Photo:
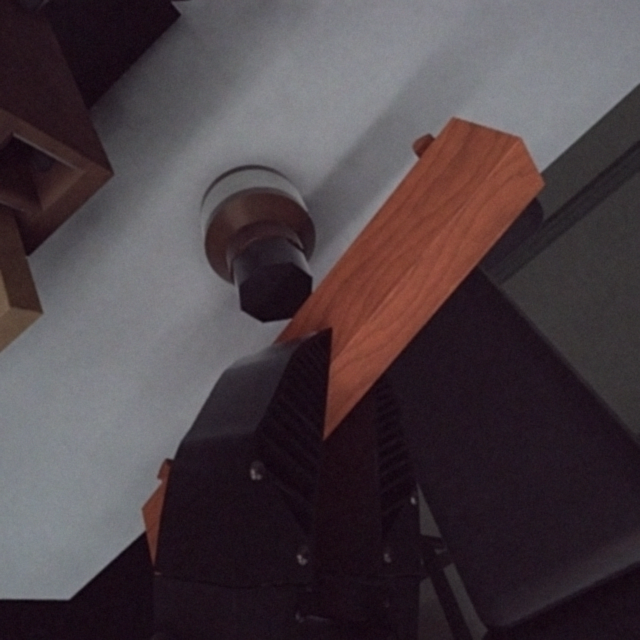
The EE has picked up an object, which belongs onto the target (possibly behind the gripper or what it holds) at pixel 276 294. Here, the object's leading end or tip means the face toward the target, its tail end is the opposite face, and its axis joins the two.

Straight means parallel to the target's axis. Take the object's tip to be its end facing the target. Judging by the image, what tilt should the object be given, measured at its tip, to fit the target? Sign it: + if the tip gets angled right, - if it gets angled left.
13°

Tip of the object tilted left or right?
Left

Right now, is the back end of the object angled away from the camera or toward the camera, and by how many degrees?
Toward the camera, 3 degrees

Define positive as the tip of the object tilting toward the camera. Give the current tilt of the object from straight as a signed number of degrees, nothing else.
-3

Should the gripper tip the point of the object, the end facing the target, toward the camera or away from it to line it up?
Toward the camera

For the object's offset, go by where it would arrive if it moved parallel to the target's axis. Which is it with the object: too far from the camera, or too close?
Too close to the camera, 9.9 mm.
